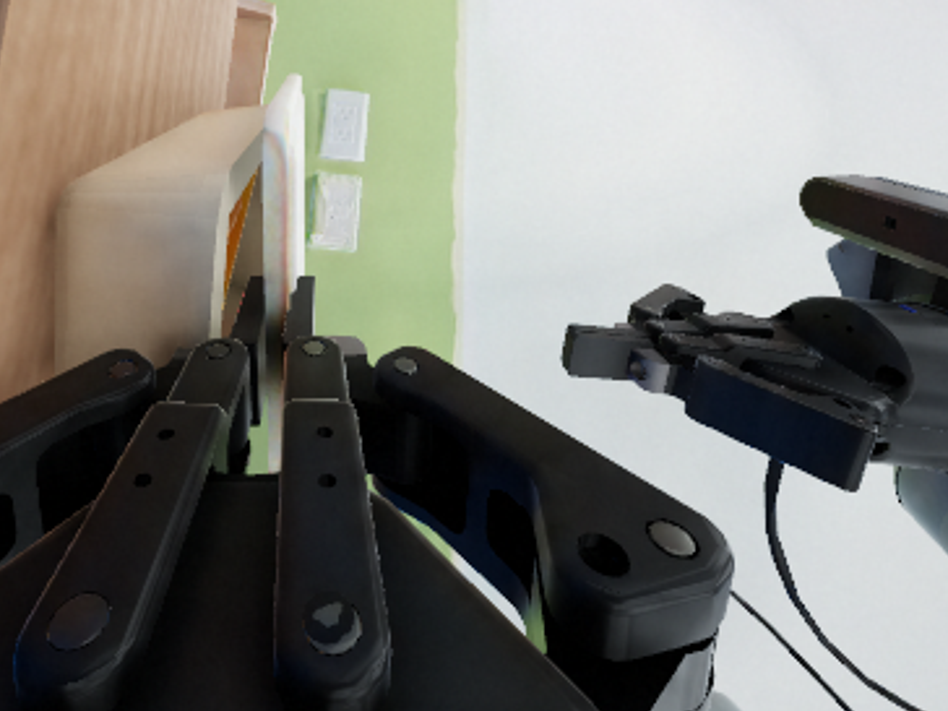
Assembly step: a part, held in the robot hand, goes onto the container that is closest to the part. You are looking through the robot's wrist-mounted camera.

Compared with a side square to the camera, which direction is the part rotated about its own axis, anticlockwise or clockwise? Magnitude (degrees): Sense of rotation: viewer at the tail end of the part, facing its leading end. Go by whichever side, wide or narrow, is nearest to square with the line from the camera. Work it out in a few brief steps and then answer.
Across its leading end, its midline runs from (281, 85) to (285, 361)
Square to the camera, that would run from (284, 90) to (282, 384)
So it's rolled about 20° anticlockwise
So: anticlockwise, 20 deg
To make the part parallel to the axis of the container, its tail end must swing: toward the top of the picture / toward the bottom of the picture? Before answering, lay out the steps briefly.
Leading end at (283, 230)
10 mm back along its center line: (307, 230)
If it were straight, that would be at (307, 233)
The difference has a component of 2.6 px toward the top of the picture
At about 2.45 px/mm, that's 2.6 / 2.45 = 1.1 mm
Its tail end leans asin(1.1 / 10) = 6° that way, so its leading end points toward the bottom of the picture
So: down
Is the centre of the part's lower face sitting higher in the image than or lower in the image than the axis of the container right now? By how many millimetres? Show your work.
Leading end at (283, 230), container at (255, 266)
Gap along the axis ≈ 8.9 mm
Pushed straight on, it lands at (262, 228)
Its miss has a component of 37.7 px toward the top of the picture
Scale that way ≈ 2.54 px/mm
Offset = 37.7 / 2.54 = 14.8 mm
So: higher, 14.8 mm
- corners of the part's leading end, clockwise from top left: (290, 72), (292, 274), (270, 552), (260, 118)
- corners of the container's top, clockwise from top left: (286, 99), (268, 299), (190, 613), (219, 178)
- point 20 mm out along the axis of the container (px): (306, 271)
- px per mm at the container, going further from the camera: 0.3
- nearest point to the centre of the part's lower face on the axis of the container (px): (278, 268)
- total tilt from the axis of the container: 6 deg
